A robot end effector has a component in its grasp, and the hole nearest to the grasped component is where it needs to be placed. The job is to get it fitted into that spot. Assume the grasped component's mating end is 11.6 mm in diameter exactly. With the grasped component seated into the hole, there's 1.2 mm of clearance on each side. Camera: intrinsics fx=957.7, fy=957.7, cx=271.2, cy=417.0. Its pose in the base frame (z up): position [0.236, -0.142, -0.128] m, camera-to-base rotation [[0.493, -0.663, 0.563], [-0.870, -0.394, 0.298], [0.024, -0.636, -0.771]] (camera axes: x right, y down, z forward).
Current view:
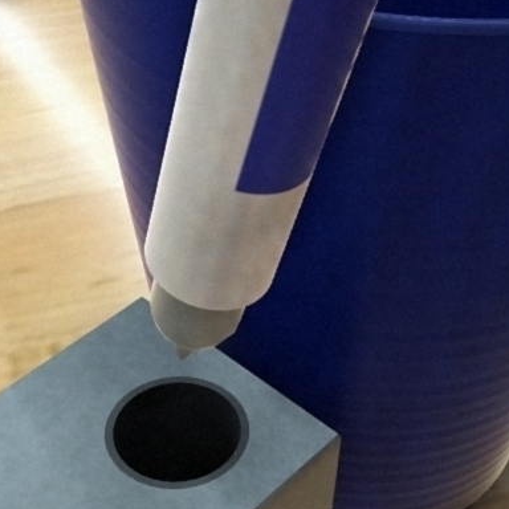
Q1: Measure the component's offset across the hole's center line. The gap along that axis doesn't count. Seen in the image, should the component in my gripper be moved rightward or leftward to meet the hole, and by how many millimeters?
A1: Leftward, 1 mm

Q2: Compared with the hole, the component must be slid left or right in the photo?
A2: Left

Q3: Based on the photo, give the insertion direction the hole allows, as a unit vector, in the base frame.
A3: [0.00, 0.00, -1.00]

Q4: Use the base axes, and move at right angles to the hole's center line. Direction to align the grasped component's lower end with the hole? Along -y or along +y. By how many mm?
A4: +y, 1 mm

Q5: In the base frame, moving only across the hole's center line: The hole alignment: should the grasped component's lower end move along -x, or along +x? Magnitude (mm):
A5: -x, 1 mm

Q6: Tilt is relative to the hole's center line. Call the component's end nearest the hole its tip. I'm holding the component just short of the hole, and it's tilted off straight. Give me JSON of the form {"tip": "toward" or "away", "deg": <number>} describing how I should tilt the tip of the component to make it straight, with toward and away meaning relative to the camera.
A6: {"tip": "toward", "deg": 8}

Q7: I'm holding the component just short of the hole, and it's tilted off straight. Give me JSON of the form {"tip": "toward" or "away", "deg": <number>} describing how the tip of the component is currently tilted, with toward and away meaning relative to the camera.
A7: {"tip": "away", "deg": 8}

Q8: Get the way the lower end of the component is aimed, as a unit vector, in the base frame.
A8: [-0.02, 0.25, -0.97]

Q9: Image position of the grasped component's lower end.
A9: [181, 356]

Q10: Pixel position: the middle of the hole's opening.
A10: [177, 430]

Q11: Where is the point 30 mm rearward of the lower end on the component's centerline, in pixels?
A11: [249, 126]

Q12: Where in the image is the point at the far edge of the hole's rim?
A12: [173, 382]

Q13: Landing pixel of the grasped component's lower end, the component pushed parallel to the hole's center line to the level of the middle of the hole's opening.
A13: [186, 426]

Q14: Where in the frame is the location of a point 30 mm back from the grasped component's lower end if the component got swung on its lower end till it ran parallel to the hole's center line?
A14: [162, 88]

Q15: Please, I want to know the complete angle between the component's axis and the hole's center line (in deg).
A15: 14°

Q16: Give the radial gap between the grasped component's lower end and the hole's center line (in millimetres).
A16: 1 mm
